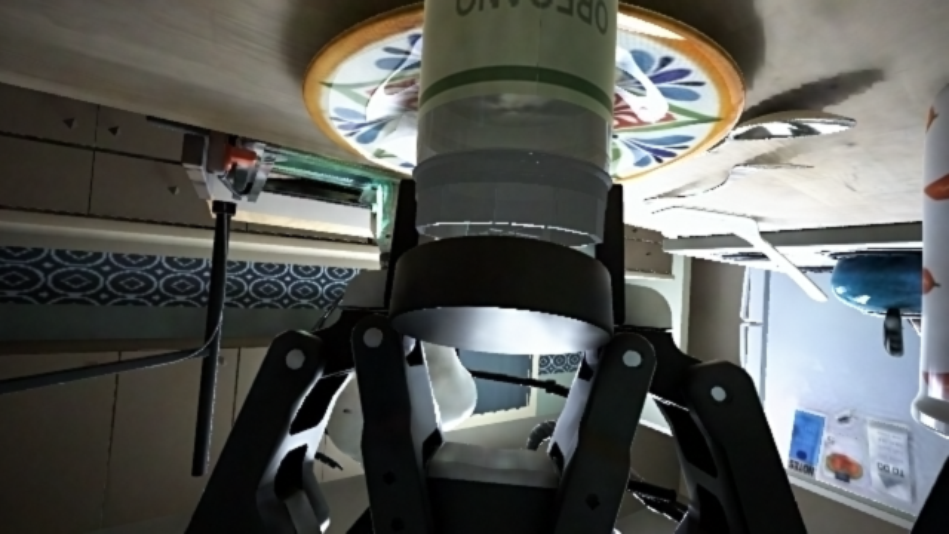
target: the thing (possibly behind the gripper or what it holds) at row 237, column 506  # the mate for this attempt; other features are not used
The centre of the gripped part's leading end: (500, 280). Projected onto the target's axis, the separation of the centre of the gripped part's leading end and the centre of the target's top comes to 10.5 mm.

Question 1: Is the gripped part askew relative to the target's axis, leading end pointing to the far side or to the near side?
far side
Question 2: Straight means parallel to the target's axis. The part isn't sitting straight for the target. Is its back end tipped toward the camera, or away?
Toward
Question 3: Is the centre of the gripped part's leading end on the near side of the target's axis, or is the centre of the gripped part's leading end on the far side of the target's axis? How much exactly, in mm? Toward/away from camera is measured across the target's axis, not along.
Unclear from this view: somewhere between 5 mm to the near side and 8 mm to the far side. A closer look or another angle would help.
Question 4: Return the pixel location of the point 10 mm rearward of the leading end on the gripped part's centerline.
(498, 320)
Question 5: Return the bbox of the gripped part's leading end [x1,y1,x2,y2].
[396, 232, 610, 309]
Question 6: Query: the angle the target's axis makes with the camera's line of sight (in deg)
83
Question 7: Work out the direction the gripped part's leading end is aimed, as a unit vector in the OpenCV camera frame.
[0.09, -0.92, 0.37]
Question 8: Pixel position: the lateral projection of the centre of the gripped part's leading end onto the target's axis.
(503, 280)
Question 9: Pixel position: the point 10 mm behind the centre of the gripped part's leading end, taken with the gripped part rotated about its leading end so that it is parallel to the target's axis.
(498, 321)
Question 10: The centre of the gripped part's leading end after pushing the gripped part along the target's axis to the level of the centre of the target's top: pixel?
(503, 238)
